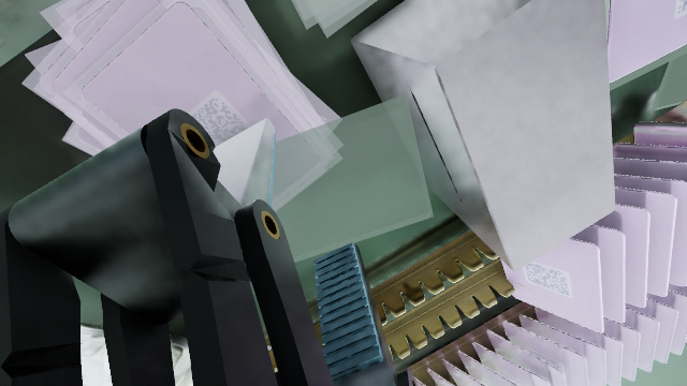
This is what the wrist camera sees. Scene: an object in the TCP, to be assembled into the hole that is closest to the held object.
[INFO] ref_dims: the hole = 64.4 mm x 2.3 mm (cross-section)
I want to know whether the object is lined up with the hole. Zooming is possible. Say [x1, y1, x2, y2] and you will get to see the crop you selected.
[250, 30, 570, 350]
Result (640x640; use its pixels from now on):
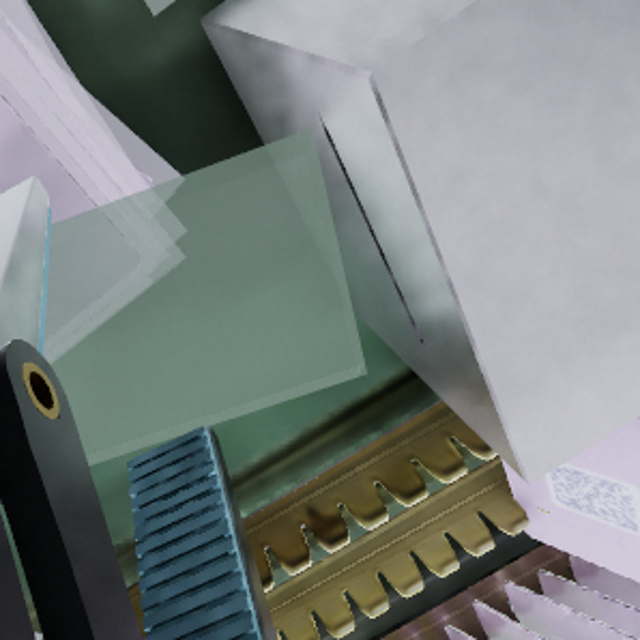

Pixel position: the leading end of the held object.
[343, 266]

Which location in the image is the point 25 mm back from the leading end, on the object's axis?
[233, 304]

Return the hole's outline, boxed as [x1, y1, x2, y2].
[318, 113, 425, 348]

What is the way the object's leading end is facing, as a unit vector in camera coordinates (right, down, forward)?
[0.94, -0.33, -0.09]

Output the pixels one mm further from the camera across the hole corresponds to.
1.2

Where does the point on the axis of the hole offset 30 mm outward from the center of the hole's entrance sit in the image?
[257, 327]

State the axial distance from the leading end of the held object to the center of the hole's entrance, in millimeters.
7.3

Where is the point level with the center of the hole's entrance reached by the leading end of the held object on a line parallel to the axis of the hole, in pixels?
[372, 247]

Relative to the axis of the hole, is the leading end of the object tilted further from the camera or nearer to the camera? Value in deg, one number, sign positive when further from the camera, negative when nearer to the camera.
-0.1

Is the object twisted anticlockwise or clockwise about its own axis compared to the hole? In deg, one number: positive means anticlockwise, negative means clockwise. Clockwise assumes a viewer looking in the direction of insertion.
0.9

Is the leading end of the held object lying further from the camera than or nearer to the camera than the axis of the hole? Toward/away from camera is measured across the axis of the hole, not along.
further

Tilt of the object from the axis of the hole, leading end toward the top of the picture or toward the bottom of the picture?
down

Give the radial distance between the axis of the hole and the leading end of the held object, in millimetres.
5.4
